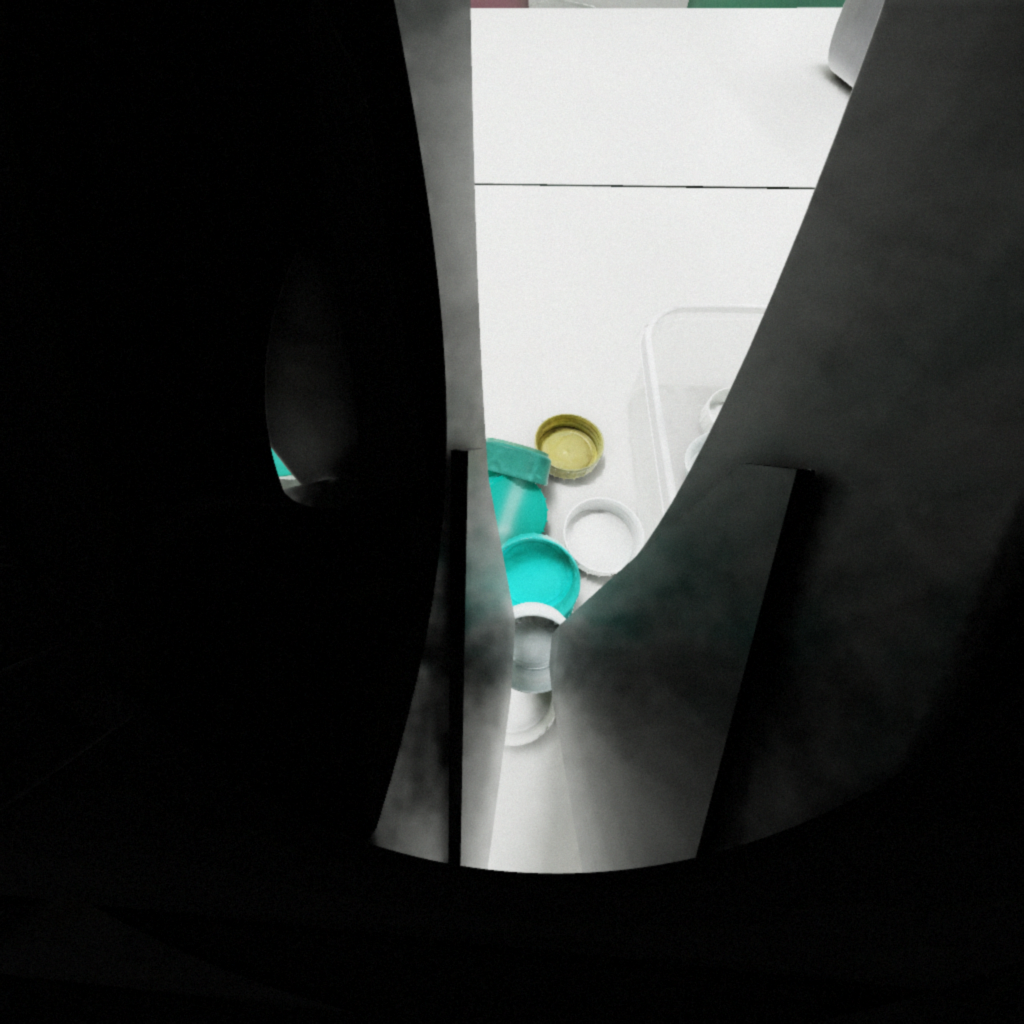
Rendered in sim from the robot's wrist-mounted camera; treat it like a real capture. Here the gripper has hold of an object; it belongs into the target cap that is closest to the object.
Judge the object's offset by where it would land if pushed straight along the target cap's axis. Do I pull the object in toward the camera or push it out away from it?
Pull it in toward the camera, 5.0 mm.
